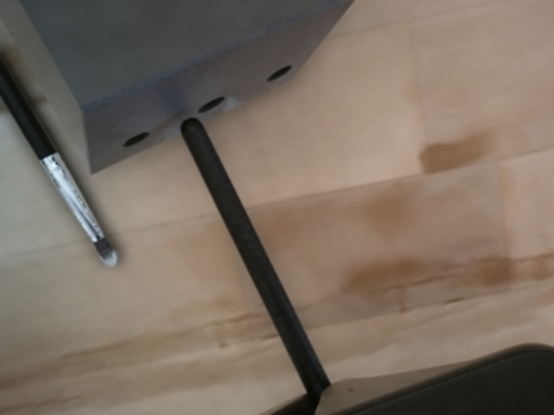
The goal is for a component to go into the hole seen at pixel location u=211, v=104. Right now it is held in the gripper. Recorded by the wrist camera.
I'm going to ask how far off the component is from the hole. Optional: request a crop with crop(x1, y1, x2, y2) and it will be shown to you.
crop(50, 50, 260, 260)
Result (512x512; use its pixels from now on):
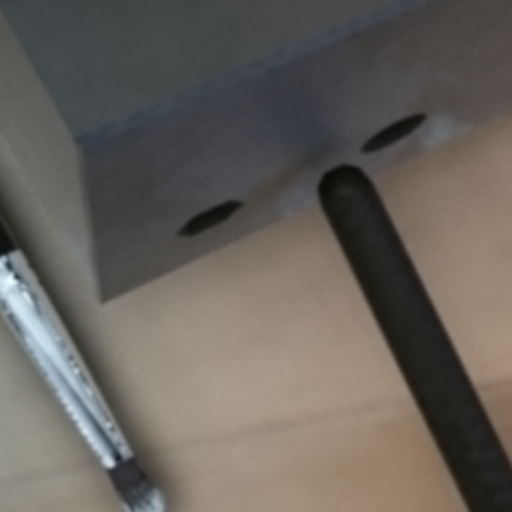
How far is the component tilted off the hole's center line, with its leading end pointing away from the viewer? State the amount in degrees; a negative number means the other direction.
-15
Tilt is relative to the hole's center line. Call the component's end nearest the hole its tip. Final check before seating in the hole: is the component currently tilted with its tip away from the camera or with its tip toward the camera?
It is tilted with its tip 15° toward the camera.
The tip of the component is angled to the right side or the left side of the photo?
It is angled to the right side.
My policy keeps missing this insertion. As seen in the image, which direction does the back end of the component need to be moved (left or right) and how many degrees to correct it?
Right, 4 degrees
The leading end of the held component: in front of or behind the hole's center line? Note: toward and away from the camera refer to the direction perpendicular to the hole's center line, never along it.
in front
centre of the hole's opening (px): [393, 133]
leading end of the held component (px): [333, 168]
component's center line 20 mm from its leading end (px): [438, 381]
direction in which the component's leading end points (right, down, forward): [-0.41, -0.88, -0.24]
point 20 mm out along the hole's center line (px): [506, 331]
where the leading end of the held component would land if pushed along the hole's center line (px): [324, 151]
